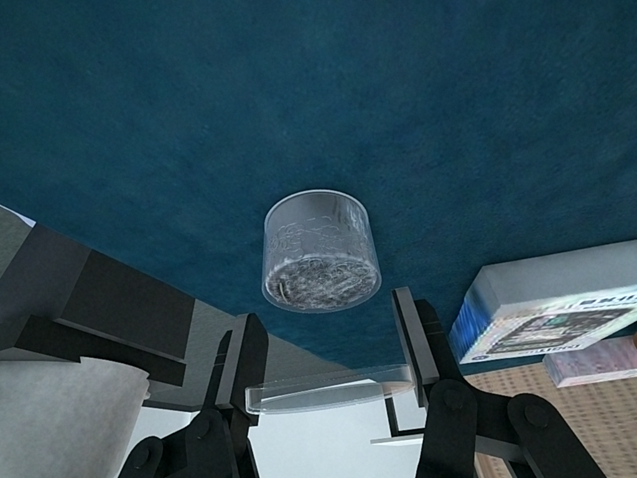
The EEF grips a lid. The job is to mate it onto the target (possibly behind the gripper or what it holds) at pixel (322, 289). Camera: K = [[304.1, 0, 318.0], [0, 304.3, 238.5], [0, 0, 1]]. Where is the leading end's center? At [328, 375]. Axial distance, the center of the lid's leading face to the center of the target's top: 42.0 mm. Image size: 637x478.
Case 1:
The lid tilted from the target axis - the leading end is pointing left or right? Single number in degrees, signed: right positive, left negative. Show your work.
Leading end at [328, 375]
10 mm back along its center line: [332, 406]
If it were straight, that would be at [331, 406]
The difference has a component of 1.5 px right
At about 2.85 px/mm, that's 1.5 / 2.85 = 0.5 mm
Its rear end leans asin(0.5 / 10) = 3° that way, so its leading end points left
So: -3
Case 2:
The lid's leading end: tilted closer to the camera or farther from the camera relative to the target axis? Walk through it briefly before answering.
If it were straight, the lid would be seen about 77° from end-on
It's seen about 92° from end-on
Its rear end leans 92 - 77 = 15° farther from the camera, so its leading end points closer to the camera
So: Closer
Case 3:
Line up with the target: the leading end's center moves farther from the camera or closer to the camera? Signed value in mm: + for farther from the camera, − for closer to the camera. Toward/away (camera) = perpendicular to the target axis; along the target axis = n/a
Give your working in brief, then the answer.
Leading end at [328, 375], target at [322, 289]
Gap along the axis ≈ 42.0 mm
Pushed straight on, it lands at [320, 275]
Its miss has a component of 13.9 px closer to the camera
Scale that way ≈ 1.04 px/mm
Offset = 13.9 / 1.04 = 13.4 mm
So: 13.4
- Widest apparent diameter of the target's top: 120 px
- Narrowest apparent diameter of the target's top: 58 px
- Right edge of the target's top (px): [381, 284]
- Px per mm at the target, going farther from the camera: 1.0
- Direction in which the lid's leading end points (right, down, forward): [-0.13, -0.92, 0.37]
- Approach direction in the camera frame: [-0.07, -0.80, 0.60]
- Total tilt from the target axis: 15 deg
